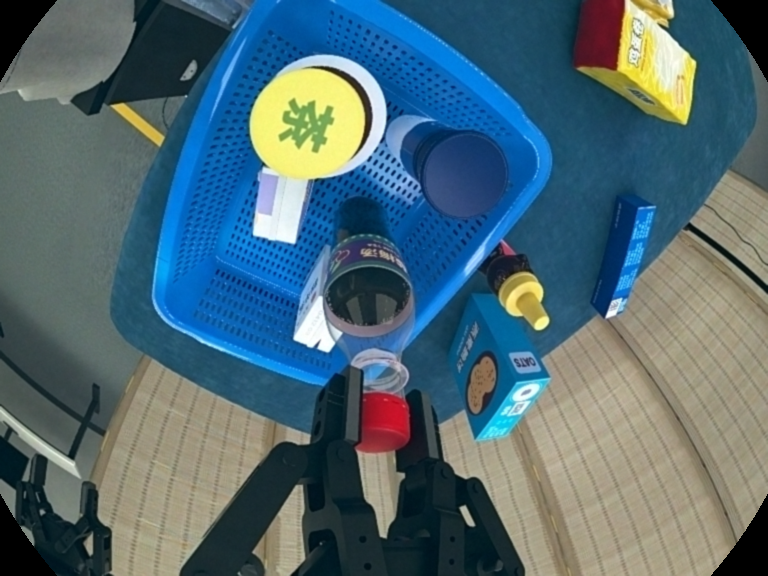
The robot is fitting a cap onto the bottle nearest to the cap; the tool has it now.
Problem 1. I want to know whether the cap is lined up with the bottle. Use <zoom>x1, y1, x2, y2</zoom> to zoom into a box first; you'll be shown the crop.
<zoom>330, 380, 430, 480</zoom>
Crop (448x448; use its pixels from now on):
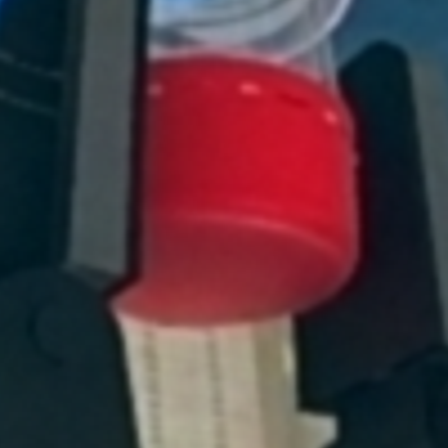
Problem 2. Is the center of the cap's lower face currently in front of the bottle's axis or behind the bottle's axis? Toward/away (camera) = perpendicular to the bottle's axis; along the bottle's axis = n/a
In front
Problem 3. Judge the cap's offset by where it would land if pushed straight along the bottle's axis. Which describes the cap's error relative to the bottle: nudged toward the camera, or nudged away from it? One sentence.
It's nudged toward the camera.
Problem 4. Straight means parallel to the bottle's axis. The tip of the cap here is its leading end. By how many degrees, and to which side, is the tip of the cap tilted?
5° to the right
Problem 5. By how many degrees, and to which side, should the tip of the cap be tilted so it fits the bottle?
5° to the left
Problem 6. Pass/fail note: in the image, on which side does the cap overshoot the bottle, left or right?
Left
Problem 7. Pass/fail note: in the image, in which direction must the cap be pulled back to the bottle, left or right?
Right
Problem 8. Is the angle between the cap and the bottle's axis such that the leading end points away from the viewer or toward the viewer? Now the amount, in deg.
0 degrees
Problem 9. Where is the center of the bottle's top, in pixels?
(225,118)
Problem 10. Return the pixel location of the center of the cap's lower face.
(205,133)
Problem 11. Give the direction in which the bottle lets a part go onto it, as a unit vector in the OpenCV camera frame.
[-0.11, -0.58, 0.81]
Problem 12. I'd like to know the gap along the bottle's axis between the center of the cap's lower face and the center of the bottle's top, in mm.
3.5
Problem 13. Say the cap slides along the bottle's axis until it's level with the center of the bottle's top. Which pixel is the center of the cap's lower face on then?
(202,105)
